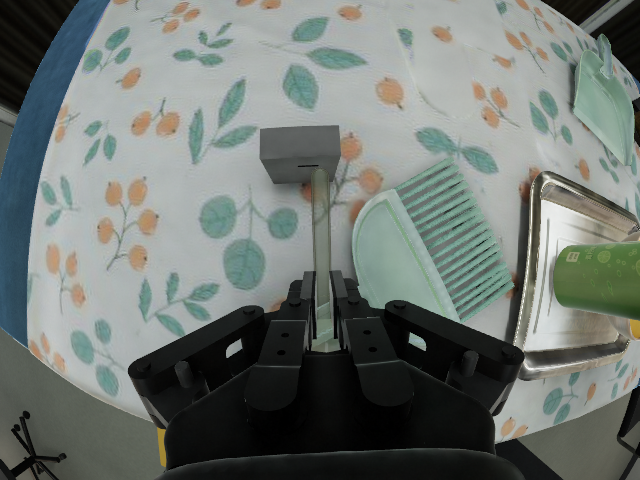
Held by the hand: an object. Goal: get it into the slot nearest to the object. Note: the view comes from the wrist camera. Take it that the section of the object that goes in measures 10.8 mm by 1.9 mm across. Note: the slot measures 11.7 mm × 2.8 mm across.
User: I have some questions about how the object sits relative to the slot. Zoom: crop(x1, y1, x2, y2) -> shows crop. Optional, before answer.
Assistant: crop(280, 140, 380, 240)
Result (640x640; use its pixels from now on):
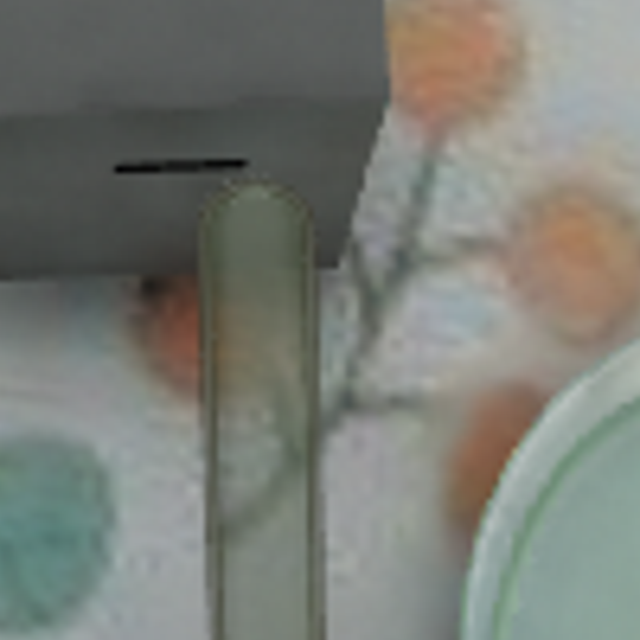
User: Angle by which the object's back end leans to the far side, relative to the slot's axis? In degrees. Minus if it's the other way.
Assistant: 1
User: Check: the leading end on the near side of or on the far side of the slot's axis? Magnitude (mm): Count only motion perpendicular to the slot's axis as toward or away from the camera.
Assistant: far side, 4.5 mm
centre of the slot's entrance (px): (180,166)
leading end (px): (254,178)
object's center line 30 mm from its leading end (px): (263,509)
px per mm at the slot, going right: 11.5
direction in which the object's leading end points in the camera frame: [-0.03, -1.00, 0.02]
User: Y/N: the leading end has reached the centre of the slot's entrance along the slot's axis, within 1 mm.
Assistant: yes
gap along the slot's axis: 0.0 mm
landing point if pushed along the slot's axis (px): (254,178)
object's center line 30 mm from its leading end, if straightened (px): (268,508)
